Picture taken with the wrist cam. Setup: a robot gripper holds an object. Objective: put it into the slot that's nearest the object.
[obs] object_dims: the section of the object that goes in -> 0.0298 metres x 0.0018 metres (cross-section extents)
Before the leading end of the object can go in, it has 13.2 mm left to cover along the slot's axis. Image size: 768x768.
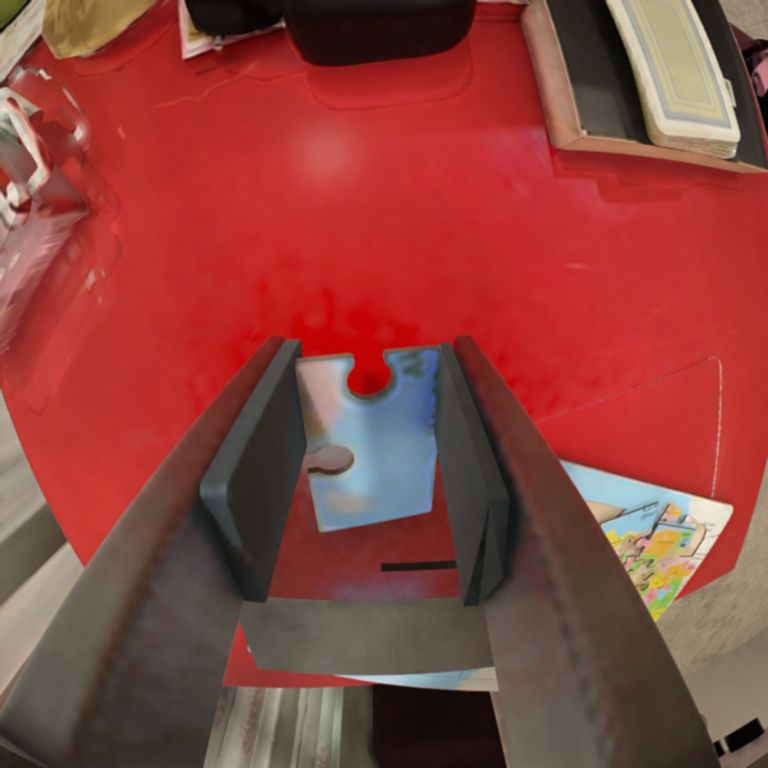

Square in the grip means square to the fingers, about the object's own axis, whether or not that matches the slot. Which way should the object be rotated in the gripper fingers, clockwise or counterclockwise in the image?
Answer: Clockwise

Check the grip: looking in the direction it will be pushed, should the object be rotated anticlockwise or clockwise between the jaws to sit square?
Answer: It should be rotated clockwise between the jaws.

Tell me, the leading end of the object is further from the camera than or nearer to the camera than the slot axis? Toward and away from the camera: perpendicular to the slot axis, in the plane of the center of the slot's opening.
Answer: further

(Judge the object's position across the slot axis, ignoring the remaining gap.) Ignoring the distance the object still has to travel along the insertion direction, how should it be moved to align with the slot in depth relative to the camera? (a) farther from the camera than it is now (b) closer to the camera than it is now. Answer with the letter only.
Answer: b

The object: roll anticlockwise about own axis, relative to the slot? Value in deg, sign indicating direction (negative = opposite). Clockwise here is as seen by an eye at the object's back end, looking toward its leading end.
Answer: 11

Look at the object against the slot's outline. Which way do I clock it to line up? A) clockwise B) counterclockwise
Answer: A

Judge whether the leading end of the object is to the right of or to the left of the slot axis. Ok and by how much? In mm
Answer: 17 mm left

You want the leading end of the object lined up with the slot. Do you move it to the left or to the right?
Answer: right

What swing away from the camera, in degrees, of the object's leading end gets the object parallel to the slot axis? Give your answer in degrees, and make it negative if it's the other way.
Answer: -17

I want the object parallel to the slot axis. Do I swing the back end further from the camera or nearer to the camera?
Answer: further

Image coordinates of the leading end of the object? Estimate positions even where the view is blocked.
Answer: (374, 521)

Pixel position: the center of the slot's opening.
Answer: (438, 565)

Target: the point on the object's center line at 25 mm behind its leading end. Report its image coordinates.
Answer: (373, 453)

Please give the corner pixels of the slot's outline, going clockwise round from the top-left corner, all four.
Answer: (380, 563), (492, 556), (495, 564), (381, 571)

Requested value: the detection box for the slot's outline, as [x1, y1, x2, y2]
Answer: [380, 556, 495, 571]

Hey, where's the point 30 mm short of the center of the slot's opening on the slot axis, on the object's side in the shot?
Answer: (445, 472)

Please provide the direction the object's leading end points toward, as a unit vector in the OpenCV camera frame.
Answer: [-0.01, 0.83, 0.55]

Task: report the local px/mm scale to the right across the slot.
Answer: 3.6

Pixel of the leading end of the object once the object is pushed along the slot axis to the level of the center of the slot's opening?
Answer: (375, 558)

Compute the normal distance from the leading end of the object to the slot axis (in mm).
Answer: 18
